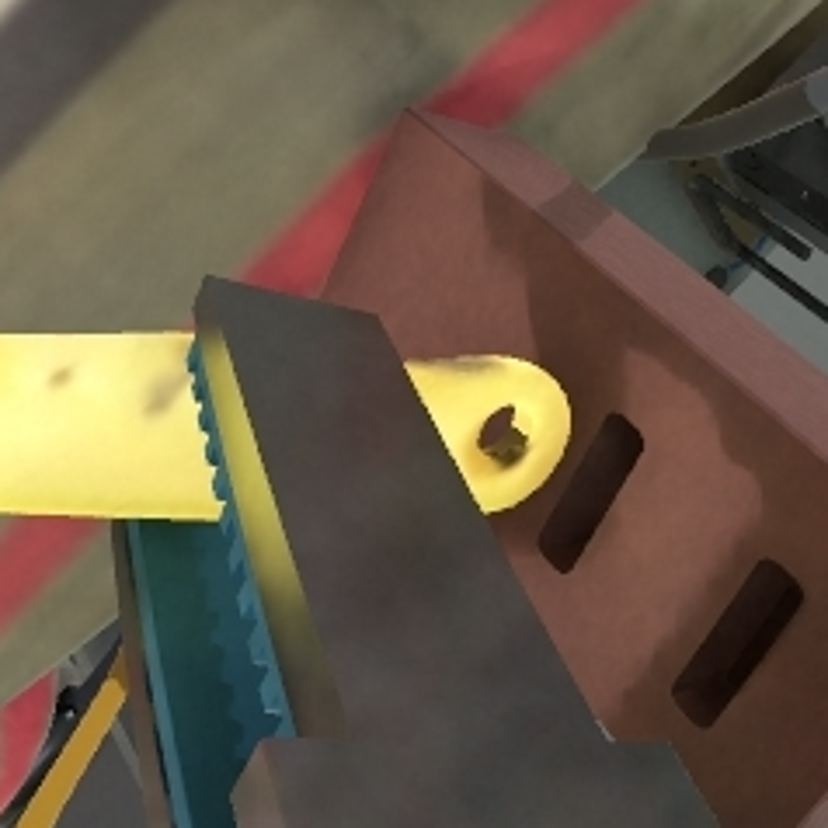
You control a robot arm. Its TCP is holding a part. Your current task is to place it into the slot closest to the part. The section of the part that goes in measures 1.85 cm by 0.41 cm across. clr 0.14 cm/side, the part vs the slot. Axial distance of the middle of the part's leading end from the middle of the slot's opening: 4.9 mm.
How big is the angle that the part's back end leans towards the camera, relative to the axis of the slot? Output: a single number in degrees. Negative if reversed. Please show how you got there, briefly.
If it were straight, the part would be seen about 43° from end-on
It's seen about 47° from end-on
Its back end leans 47 - 43 = 4° away from the camera, so its leading end points towards the camera
=> -4
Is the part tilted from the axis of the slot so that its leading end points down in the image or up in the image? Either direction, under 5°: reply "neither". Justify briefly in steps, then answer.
Leading end at [559, 438]
50 mm back along its center line: [148, 432]
If it were straight, that would be at [167, 426]
The difference has a component of 4.9 px down in the image
At about 11.21 px/mm, that's 4.9 / 11.21 = 0.4 mm
Its back end leans asin(0.4 / 50) = 0° that way
=> neither
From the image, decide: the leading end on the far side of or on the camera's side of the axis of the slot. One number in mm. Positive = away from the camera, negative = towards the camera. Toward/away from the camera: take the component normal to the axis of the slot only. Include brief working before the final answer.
Leading end at [559, 438], slot at [588, 495]
Gap along the axis ≈ 4.9 mm
Pushed straight in, it lands at [587, 439]
Its miss has a component of 1.3 px away from the camera
Scale that way ≈ 6.33 px/mm
Offset = 1.3 / 6.33 = 0.2 mm
=> +0.2
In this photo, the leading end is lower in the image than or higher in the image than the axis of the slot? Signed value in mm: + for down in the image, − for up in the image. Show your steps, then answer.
Leading end at [559, 438], slot at [588, 495]
Gap along the axis ≈ 4.9 mm
Pushed straight in, it lands at [587, 439]
Its miss has a component of 55.7 px up in the image
Scale that way ≈ 8.42 px/mm
Offset = 55.7 / 8.42 = 6.6 mm
=> -6.6
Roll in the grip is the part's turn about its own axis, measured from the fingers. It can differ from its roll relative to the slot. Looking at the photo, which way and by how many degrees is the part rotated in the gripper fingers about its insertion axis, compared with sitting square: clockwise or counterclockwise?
counterclockwise, 13°
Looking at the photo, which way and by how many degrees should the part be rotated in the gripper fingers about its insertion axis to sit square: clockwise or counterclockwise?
clockwise, 13°
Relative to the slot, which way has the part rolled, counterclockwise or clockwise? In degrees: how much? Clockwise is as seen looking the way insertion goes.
9° counterclockwise
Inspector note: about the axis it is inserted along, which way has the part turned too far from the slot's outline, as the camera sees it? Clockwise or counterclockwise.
counterclockwise
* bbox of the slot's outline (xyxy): [537, 413, 644, 573]
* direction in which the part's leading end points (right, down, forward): [0.78, 0.08, 0.62]
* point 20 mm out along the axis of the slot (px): [463, 499]
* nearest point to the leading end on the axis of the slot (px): [560, 496]
